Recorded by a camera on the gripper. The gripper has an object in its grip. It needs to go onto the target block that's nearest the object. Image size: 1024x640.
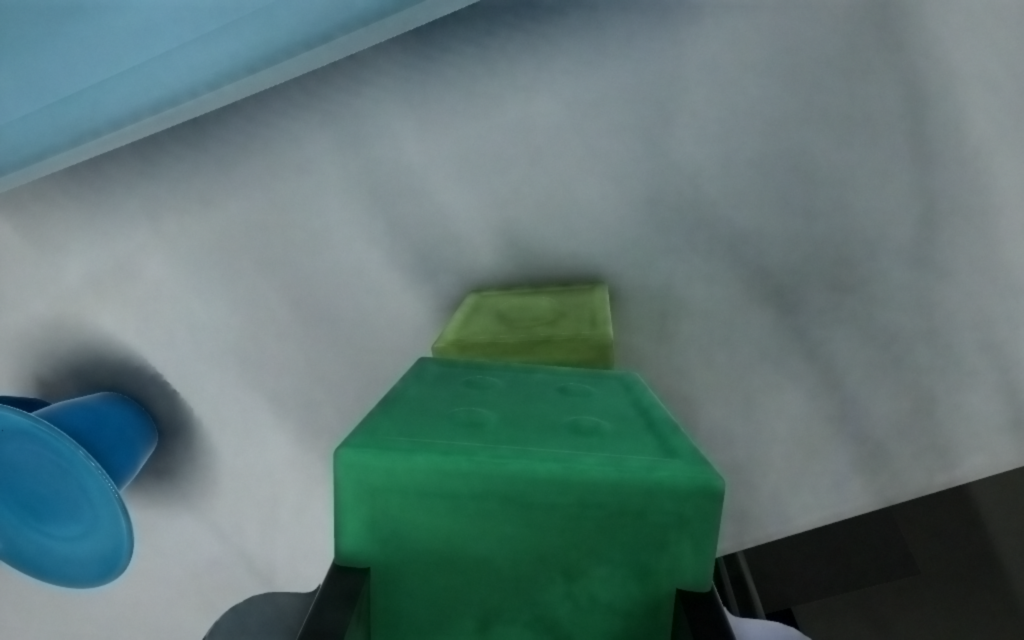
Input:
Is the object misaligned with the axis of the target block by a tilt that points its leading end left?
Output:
Yes
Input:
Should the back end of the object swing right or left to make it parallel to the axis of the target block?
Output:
Left
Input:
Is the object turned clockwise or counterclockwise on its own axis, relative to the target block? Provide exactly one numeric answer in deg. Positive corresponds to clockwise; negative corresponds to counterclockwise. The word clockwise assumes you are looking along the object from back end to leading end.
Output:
9.5
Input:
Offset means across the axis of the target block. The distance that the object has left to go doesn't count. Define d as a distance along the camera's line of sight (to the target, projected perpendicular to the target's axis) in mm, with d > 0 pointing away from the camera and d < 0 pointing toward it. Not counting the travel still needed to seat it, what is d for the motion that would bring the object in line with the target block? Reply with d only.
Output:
5
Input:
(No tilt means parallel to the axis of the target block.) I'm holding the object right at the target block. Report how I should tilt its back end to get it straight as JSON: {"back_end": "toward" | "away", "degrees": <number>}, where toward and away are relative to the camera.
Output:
{"back_end": "away", "degrees": 13.4}
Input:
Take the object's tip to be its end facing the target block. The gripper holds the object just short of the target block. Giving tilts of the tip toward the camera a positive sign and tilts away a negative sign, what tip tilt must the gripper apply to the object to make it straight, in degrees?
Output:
+13.4°
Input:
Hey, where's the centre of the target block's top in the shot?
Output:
(527, 421)
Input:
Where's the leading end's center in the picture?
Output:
(521, 465)
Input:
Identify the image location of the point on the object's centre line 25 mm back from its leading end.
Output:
(520, 523)
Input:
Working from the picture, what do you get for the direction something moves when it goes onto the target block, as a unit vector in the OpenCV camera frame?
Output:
[0.15, -0.38, 0.91]
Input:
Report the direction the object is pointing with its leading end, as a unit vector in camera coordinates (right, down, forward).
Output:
[0.03, -0.18, 0.98]
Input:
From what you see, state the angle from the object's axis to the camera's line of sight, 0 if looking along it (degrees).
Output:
27.0
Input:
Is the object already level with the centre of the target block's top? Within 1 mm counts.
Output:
No
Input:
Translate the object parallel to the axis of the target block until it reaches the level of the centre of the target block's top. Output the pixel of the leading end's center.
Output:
(533, 407)
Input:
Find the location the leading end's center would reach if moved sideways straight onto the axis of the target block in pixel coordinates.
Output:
(515, 480)
